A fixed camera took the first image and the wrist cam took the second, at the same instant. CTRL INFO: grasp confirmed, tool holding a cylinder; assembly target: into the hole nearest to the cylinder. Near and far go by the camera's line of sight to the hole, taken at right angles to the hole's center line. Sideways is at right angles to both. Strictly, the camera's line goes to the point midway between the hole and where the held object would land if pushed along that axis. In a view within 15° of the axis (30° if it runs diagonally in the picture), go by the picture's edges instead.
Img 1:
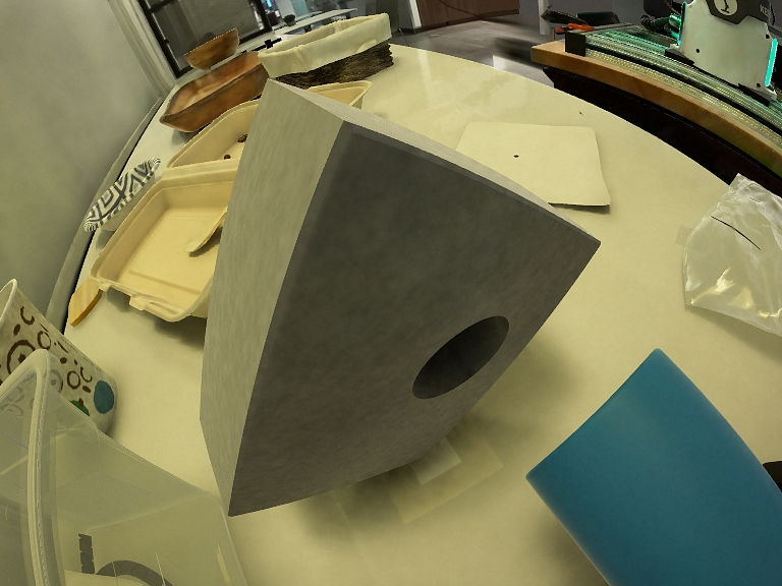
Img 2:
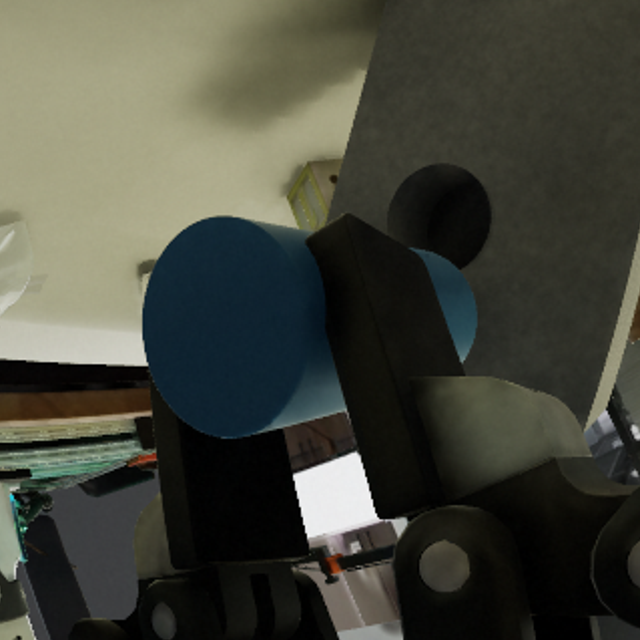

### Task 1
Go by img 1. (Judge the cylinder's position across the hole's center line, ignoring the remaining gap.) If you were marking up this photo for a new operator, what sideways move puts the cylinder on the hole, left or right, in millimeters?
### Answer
Left, 12 mm

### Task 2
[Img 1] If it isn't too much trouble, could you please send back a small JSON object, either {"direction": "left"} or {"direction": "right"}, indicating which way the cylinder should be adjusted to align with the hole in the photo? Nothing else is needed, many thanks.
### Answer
{"direction": "left"}

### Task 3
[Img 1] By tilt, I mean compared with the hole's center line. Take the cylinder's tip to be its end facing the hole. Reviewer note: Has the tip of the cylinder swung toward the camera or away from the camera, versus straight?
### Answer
The tip has swung 2° away from the camera.

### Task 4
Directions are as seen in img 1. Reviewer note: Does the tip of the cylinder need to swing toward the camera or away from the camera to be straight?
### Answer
The tip needs to swing 2° toward the camera.

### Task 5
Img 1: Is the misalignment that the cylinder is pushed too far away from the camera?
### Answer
No
